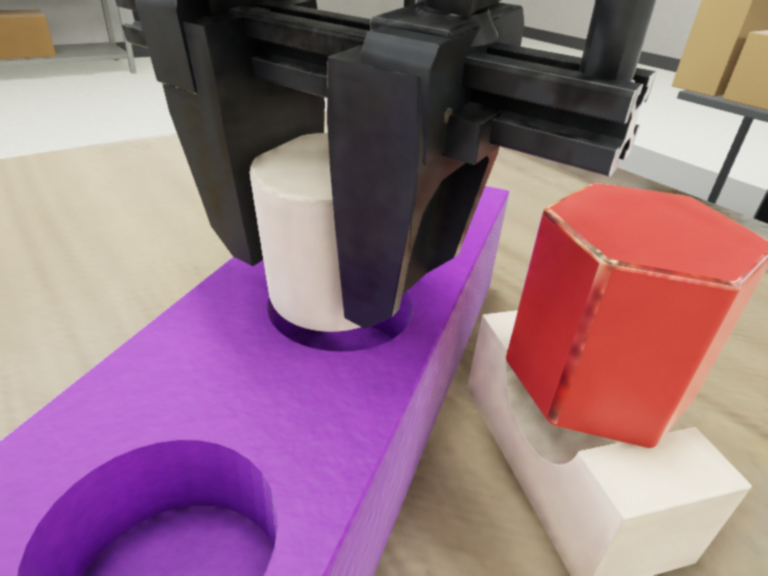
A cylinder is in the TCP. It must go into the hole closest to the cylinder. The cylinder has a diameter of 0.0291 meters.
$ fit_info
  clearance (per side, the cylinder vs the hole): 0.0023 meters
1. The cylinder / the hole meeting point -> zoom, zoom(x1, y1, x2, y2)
zoom(160, 170, 490, 500)
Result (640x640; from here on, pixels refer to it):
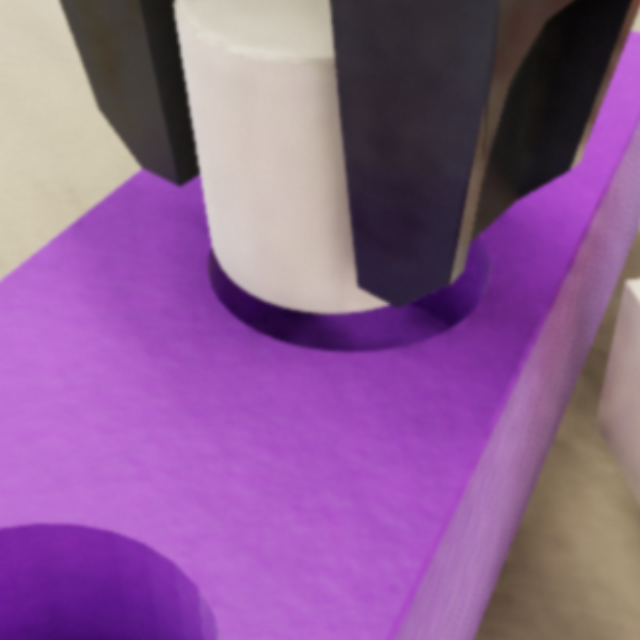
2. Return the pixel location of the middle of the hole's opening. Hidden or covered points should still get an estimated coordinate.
(351, 258)
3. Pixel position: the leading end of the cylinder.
(339, 230)
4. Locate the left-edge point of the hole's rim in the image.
(208, 256)
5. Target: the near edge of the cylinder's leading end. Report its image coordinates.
(338, 317)
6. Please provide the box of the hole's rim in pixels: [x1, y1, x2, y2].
[207, 184, 491, 351]
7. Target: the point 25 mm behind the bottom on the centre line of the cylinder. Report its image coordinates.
(328, 37)
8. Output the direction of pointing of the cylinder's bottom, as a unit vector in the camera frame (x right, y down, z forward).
[-0.01, 0.78, 0.63]
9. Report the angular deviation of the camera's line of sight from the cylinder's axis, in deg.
51 deg
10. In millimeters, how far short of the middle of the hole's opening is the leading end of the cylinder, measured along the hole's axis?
4.9 mm
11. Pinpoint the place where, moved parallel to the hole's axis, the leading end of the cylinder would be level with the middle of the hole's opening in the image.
(339, 264)
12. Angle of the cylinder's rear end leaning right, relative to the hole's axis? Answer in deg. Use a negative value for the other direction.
-3
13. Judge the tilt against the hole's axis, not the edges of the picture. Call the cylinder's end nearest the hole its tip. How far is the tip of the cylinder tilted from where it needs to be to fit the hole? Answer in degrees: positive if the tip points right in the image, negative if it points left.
+3°
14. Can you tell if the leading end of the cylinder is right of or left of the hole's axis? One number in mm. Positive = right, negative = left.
-1.4
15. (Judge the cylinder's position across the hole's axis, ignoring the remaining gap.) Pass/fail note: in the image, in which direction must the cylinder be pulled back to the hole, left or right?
Right
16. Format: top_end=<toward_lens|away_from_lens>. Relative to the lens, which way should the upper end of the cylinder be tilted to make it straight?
top_end=away_from_lens
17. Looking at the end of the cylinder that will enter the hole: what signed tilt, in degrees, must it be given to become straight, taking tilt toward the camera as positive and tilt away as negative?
5°
